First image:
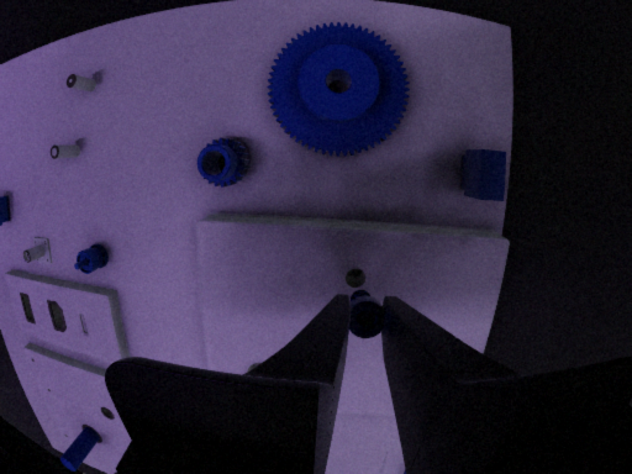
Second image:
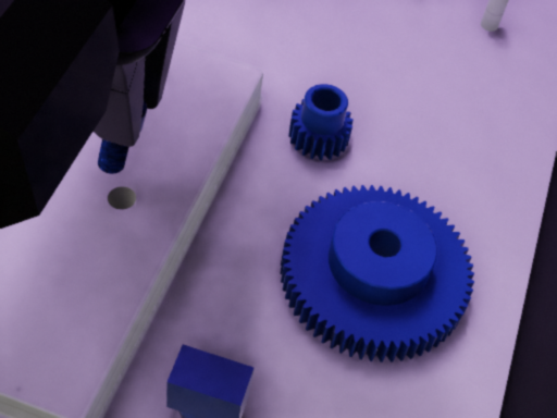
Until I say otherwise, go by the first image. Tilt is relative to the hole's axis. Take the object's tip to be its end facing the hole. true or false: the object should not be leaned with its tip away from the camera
true
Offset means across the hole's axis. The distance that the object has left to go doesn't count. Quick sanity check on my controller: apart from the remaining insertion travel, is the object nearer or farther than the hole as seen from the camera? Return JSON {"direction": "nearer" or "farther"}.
{"direction": "farther"}
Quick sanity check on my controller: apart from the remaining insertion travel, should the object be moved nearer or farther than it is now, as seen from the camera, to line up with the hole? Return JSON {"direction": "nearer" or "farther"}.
{"direction": "nearer"}
